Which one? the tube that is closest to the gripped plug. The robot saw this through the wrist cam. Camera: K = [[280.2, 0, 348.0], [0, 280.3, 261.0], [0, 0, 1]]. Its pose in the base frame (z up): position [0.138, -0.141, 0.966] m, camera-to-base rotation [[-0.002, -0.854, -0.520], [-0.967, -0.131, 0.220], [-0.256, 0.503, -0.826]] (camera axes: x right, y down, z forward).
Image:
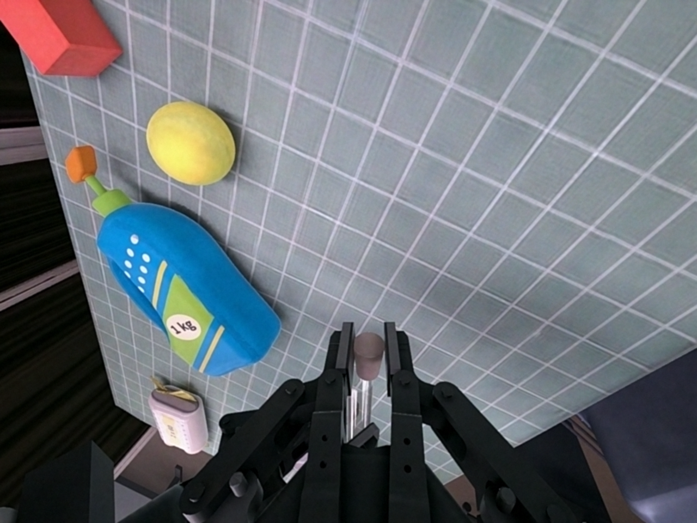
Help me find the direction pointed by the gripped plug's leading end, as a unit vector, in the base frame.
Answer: [-1.00, 0.01, -0.06]
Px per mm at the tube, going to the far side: 1.3
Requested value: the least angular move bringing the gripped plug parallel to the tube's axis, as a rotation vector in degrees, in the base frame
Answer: [0, 3, 0]
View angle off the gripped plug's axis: 34°
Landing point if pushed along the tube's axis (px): (367, 383)
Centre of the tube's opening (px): (360, 378)
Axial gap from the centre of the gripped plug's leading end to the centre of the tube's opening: 13 mm
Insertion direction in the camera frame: [0.00, 0.85, 0.52]
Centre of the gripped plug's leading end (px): (367, 370)
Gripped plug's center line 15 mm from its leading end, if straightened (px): (368, 355)
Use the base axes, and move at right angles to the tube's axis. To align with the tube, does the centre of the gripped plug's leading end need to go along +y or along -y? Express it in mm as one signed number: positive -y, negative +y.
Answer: -5
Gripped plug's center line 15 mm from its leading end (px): (368, 356)
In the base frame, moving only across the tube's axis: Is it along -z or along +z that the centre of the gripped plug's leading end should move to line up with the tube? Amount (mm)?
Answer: -z, 2 mm
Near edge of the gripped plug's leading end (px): (367, 381)
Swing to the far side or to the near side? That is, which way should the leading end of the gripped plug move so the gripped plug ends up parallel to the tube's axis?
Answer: Near side
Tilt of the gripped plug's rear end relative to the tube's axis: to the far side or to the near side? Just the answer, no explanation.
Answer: Near side
